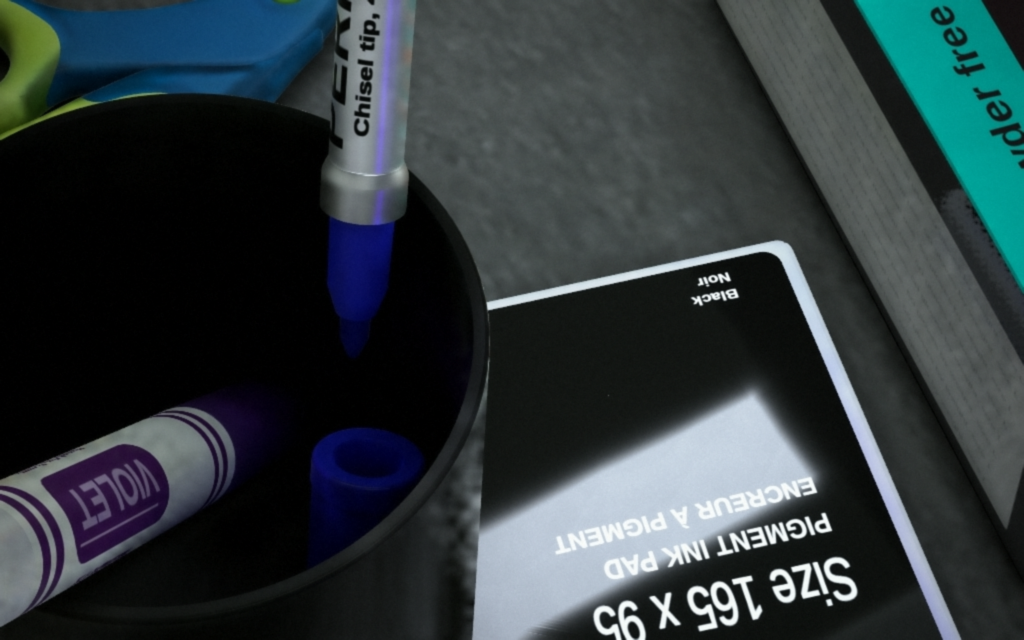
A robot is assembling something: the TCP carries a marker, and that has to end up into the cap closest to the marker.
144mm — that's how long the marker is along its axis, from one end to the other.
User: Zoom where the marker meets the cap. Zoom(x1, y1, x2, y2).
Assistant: zoom(140, 120, 540, 520)
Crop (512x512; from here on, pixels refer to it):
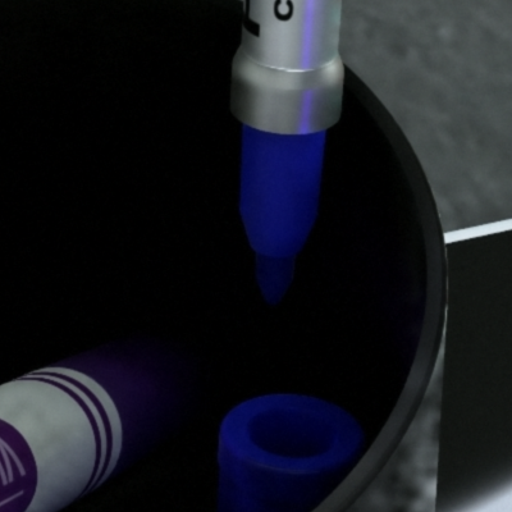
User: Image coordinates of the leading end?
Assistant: [272, 301]
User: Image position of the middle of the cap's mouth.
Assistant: [293, 431]
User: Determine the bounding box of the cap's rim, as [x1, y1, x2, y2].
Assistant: [250, 408, 336, 455]
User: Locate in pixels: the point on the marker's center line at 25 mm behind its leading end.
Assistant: [287, 92]
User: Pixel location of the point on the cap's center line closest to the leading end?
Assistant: [303, 309]
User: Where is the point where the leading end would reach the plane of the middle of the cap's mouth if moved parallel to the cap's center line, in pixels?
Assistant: [262, 424]
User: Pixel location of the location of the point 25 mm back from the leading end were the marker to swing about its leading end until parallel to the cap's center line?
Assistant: [289, 93]
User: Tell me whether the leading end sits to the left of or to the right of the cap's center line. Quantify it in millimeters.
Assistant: Left, 3.4 mm
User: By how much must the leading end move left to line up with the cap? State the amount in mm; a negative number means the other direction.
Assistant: -3.4
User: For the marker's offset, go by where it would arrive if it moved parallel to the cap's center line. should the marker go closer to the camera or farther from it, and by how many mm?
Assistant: closer to the camera, 1.0 mm
